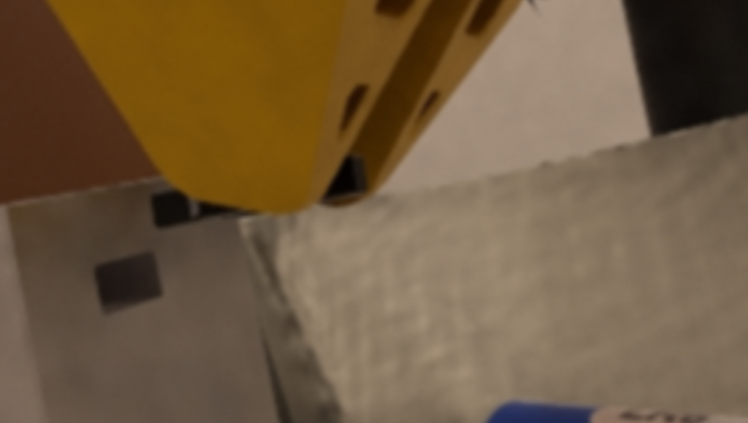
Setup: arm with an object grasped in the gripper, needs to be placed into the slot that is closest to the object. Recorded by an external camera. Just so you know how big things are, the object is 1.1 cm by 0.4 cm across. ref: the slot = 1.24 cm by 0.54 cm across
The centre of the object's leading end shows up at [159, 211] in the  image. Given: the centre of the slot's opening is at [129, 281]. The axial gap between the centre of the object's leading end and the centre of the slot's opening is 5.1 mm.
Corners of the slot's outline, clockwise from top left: [93, 266], [153, 249], [163, 296], [102, 316]
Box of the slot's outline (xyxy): [93, 249, 163, 316]
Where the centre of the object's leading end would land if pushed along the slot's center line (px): [121, 218]

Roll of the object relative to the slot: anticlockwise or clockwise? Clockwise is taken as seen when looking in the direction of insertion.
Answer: Clockwise

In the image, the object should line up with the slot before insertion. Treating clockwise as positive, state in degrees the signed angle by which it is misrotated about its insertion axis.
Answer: +6.5°

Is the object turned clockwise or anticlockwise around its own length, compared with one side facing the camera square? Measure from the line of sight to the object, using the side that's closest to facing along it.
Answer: Clockwise

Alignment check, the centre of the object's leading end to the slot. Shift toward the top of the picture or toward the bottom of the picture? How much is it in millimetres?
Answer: 7.1 mm down

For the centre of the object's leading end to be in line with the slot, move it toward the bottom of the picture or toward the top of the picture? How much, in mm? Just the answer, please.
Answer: 7.1 mm down

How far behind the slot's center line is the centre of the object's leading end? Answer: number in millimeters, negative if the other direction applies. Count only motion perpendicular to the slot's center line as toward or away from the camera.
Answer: 0.5

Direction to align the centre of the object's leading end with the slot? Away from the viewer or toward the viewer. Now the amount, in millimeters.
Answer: 0.5 mm toward

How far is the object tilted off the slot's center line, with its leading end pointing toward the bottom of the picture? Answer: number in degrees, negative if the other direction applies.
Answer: -0.3

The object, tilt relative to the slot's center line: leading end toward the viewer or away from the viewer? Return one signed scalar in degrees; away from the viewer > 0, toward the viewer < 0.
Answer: -0.8

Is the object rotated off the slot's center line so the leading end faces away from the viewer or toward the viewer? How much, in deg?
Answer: 0.8° toward

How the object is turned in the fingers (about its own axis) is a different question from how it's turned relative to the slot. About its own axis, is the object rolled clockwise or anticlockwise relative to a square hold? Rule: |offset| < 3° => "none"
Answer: Clockwise
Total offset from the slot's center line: 7.1 mm
